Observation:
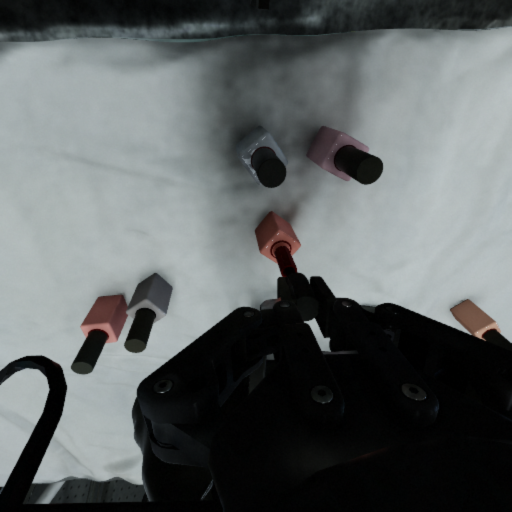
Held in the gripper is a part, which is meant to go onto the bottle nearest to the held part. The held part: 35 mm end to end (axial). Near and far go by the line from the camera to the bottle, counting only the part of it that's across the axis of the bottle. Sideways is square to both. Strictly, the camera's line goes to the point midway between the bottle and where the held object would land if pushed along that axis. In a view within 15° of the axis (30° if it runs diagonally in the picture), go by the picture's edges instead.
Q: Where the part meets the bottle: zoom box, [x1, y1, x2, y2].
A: [270, 250, 370, 350]
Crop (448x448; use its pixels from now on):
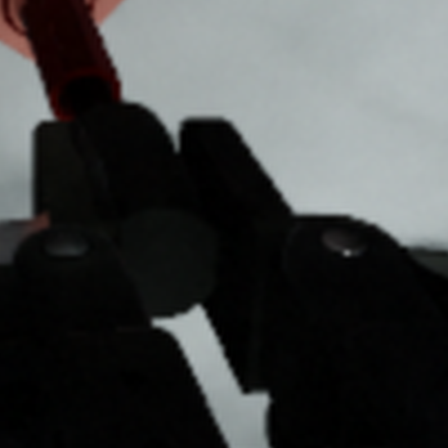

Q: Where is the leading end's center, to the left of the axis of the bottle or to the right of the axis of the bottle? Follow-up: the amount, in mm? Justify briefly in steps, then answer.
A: Leading end at (115, 149), bottle at (86, 98)
Gap along the axis ≈ 14.3 mm
Pushed straight on, it lands at (95, 97)
Its miss has a component of 9.1 px to the right
Scale that way ≈ 6.06 px/mm
Offset = 9.1 / 6.06 = 1.5 mm
So: 1.5 mm right

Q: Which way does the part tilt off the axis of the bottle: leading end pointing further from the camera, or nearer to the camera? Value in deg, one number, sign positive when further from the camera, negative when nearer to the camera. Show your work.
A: Leading end at (115, 149)
30 mm back along its center line: (152, 246)
If it were straight, that would be at (169, 287)
The difference has a component of 38.6 px nearer to the camera
At about 5.35 px/mm, that's 38.6 / 5.35 = 7.2 mm
Its back end leans asin(7.2 / 30) = 14° that way, so its leading end points further from the camera
So: +14

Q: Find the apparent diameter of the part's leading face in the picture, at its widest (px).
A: 109

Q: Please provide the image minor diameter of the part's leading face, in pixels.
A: 97

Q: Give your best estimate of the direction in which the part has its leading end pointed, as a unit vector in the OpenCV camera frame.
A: [-0.02, -0.33, 0.95]

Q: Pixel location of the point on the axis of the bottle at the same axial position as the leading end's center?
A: (106, 151)
